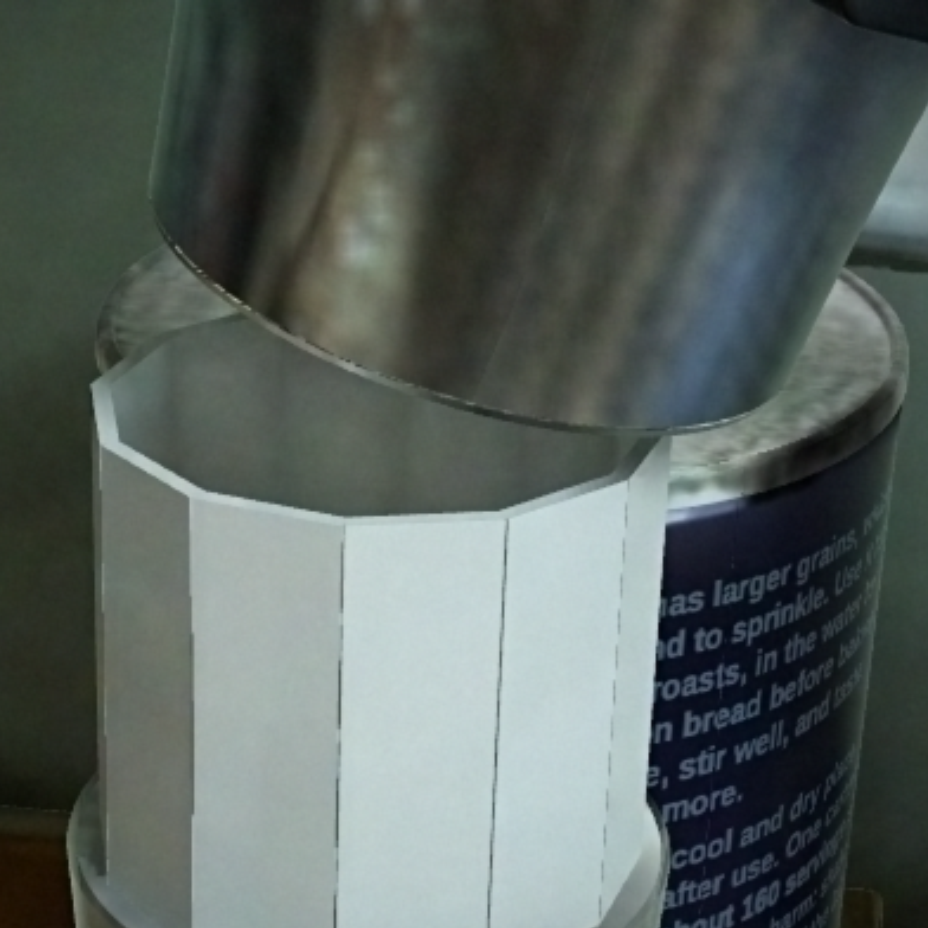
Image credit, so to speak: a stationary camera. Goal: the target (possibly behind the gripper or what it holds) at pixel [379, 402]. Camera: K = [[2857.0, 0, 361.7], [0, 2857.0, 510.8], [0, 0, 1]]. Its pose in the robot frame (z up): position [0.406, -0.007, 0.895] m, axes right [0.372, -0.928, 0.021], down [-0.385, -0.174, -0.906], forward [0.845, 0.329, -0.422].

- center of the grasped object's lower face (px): (470, 269)
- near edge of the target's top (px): (371, 526)
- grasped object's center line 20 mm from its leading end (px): (551, 12)
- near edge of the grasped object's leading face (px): (466, 414)
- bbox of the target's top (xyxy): [90, 300, 668, 526]
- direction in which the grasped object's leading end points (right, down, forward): [-0.26, 0.85, 0.45]
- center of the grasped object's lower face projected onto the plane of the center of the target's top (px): (465, 401)
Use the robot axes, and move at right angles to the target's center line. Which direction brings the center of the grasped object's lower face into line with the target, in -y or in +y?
+y
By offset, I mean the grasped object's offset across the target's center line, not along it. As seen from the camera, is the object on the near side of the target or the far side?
far
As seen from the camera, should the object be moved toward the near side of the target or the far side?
near
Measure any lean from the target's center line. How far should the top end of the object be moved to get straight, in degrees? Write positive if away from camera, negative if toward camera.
+3°
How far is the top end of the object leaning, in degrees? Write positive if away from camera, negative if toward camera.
-3°
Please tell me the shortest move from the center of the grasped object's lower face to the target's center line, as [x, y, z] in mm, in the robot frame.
[-2.8, 5.7, 0.0]
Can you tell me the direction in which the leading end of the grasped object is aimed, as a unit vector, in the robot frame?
[-0.04, 0.25, -0.97]
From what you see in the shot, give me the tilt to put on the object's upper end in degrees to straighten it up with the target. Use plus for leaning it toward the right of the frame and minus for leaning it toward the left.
-14°
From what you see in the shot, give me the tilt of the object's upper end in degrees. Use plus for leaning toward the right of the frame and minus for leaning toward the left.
14°
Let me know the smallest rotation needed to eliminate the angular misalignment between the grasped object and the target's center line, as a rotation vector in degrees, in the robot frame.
[-14, -2, 0]
